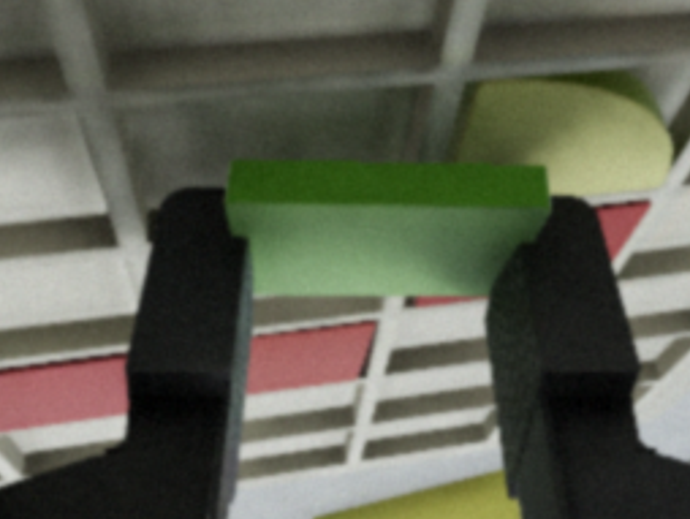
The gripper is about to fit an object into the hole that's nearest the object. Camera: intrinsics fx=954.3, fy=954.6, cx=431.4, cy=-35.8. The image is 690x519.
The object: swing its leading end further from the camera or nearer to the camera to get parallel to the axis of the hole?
further
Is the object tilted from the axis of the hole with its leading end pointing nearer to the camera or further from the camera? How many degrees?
4.4 degrees nearer
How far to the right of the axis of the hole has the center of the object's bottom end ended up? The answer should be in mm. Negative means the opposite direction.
+9.0
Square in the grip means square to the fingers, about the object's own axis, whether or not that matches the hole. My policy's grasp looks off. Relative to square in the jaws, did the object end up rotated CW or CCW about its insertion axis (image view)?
CCW
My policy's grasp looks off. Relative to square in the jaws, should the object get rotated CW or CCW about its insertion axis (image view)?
CW
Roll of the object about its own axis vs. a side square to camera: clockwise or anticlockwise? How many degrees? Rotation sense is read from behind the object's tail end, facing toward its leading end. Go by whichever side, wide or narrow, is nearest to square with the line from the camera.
2.8 degrees clockwise
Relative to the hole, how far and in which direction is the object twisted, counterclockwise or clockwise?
It's twisted 2.0° counterclockwise.
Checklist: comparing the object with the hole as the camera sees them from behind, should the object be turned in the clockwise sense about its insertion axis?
Yes
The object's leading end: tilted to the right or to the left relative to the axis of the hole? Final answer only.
right
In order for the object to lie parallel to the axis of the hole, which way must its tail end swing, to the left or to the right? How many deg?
8.5 degrees right
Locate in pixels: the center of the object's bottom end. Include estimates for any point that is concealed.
(382, 216)
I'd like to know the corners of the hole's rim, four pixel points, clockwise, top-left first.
(110, 109), (436, 82), (404, 215), (146, 244)
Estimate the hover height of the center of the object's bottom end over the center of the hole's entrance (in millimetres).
6.1
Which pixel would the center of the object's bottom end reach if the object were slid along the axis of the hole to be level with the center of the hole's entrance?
(374, 157)
